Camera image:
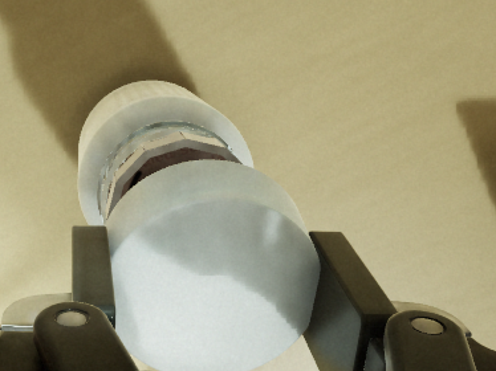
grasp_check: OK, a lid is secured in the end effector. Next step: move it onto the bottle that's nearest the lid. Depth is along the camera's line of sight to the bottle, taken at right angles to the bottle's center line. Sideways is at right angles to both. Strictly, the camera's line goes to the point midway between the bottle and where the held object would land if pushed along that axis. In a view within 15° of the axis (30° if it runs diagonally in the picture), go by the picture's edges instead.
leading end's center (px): (201, 251)
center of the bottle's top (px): (186, 217)
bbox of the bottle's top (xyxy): [107, 138, 265, 292]
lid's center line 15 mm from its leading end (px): (210, 290)
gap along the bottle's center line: 2.2 cm
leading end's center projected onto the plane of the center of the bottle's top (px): (188, 225)
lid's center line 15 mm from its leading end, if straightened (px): (213, 272)
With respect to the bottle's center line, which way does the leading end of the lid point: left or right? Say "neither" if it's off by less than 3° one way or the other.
right
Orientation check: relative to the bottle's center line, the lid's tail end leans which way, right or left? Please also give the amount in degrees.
left, 8°
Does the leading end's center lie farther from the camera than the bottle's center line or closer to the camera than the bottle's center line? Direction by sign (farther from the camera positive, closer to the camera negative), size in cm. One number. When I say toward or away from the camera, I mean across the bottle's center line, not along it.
0.2
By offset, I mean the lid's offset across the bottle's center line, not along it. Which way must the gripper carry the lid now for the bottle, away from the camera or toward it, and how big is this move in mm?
Toward the camera, 2 mm.
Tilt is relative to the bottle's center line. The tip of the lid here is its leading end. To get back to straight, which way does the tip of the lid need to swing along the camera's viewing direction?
Away from the camera
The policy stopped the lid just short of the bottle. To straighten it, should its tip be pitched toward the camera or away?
Its tip should be pitched away from the camera.
